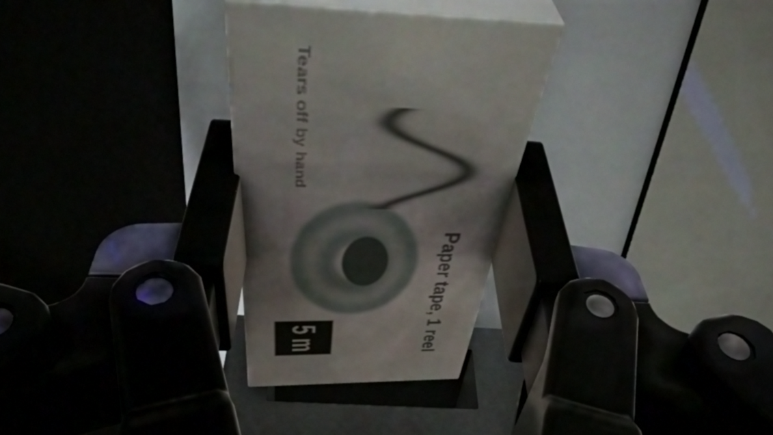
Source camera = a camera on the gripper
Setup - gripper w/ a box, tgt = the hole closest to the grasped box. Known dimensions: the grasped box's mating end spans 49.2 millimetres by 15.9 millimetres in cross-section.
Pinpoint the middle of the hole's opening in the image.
[374, 373]

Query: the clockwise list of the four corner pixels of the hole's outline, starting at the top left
[273, 339], [472, 349], [479, 409], [265, 401]

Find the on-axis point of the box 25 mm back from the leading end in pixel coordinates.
[362, 287]

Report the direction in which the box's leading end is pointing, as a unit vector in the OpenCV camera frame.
[-0.14, 0.70, 0.70]

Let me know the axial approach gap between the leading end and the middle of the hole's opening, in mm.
9

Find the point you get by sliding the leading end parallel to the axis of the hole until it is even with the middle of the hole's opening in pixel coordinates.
[351, 378]

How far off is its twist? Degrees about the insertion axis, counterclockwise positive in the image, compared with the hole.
+6

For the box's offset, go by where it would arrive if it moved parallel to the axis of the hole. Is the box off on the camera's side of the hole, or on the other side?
the camera's side

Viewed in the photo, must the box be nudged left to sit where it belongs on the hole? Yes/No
No

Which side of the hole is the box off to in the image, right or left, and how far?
Left, 6 mm

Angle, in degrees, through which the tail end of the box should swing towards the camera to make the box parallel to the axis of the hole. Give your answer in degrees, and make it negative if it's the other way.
-1
